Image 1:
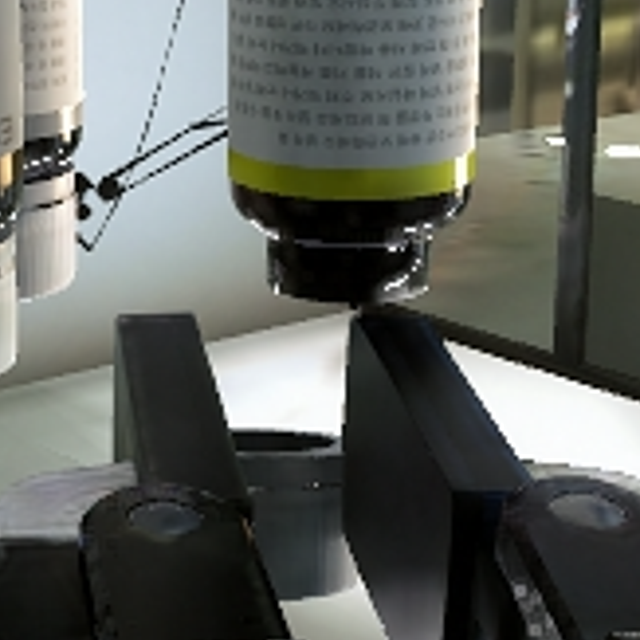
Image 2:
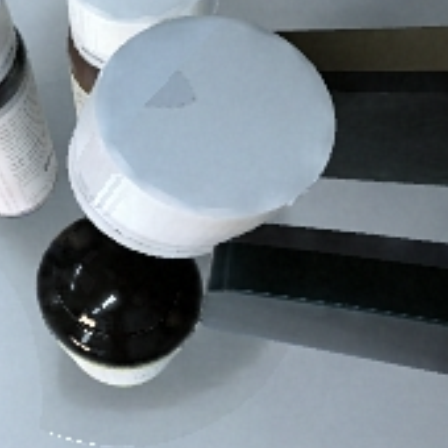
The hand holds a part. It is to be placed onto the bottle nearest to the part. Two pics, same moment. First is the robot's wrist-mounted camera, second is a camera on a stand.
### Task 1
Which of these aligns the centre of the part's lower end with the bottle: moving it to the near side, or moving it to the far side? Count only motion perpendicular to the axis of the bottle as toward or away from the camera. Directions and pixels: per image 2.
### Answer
near side

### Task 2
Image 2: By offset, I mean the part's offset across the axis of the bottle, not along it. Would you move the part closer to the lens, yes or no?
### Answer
Yes

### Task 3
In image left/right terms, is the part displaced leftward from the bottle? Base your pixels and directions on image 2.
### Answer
No

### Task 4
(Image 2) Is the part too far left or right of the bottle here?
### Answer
right

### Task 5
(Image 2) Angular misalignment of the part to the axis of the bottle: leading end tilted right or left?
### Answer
left
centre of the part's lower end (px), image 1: [253, 440]
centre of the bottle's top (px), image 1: [347, 281]
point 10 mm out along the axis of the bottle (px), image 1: [345, 376]
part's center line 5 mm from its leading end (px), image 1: [253, 491]
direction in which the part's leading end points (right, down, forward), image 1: [0.00, -1.00, -0.01]
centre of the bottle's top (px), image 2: [114, 272]
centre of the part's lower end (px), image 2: [164, 165]
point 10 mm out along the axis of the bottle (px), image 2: [113, 254]
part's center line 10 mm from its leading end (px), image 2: [197, 127]
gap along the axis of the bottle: 15 mm
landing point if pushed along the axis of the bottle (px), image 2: [157, 207]
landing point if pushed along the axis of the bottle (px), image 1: [253, 295]

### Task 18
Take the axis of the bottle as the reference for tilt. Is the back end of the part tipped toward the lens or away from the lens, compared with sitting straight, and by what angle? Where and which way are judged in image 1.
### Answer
Toward the lens, 13°

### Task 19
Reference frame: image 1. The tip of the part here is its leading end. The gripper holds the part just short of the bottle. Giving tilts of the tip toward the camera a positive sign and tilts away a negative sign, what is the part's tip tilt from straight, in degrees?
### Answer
-13°
